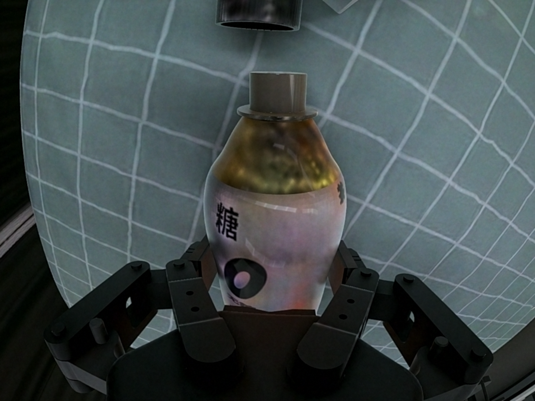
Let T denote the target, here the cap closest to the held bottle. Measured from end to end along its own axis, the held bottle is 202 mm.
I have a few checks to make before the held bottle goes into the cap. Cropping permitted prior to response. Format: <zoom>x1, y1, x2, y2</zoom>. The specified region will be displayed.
<zoom>120, 0, 450, 330</zoom>
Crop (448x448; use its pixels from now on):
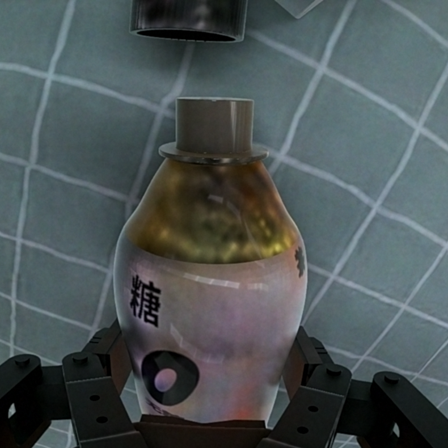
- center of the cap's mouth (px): [186, 35]
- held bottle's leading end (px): [214, 98]
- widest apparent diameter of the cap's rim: 99 px
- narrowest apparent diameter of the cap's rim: 10 px
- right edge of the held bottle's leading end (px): [253, 99]
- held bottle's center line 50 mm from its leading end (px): [211, 254]
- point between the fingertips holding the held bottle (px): [208, 344]
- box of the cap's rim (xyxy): [136, 29, 235, 41]
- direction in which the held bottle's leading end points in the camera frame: [0.01, -0.87, -0.50]
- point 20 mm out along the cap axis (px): [180, 102]
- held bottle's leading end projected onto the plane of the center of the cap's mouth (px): [220, 37]

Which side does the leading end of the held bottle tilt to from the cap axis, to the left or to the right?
left

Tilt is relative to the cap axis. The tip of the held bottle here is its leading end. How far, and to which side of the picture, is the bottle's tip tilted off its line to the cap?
4° to the left

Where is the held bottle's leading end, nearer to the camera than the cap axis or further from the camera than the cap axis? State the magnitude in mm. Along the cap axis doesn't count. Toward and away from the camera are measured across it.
Can't tell exactly from this view: somewhere between 11.0 mm nearer and 0.0 mm. I'd look again from closer, or from another side.

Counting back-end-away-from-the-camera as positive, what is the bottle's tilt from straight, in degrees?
-2 degrees

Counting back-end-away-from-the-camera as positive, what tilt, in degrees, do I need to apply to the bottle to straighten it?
2 degrees
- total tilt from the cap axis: 5°
